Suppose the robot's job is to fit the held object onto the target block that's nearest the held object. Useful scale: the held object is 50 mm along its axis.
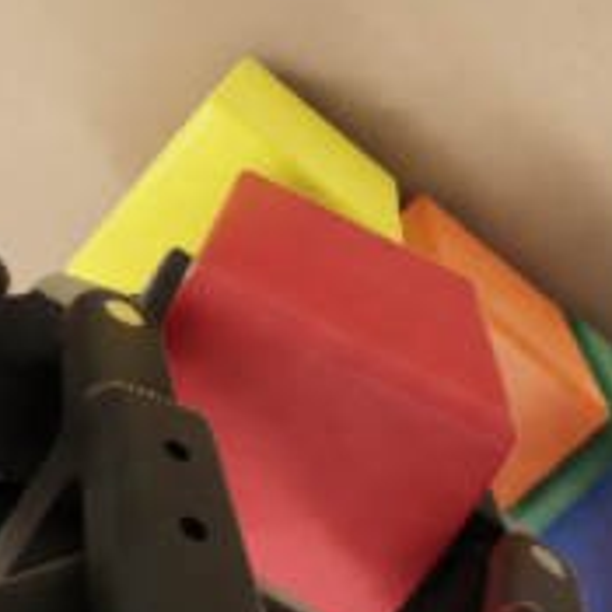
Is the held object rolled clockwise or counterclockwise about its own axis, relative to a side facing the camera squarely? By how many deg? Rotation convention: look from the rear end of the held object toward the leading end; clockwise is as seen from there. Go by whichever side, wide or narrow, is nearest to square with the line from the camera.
19° clockwise
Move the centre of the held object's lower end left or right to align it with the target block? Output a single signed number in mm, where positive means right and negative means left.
-17
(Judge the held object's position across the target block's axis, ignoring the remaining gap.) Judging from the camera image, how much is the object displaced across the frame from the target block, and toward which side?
17 mm toward the right
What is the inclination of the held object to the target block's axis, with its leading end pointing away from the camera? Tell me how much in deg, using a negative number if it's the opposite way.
0
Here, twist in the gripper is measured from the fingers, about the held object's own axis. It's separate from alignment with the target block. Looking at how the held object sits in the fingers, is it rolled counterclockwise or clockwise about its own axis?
Counterclockwise
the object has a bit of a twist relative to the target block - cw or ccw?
ccw
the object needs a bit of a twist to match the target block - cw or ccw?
cw
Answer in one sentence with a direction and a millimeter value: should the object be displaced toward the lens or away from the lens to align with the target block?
It should be displaced 6 mm toward the lens.
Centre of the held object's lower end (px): [302, 327]
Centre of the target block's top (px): [231, 265]
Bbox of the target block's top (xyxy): [60, 93, 407, 419]
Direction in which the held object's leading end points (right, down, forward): [0.05, -0.27, 0.96]
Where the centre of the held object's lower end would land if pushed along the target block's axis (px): [305, 313]
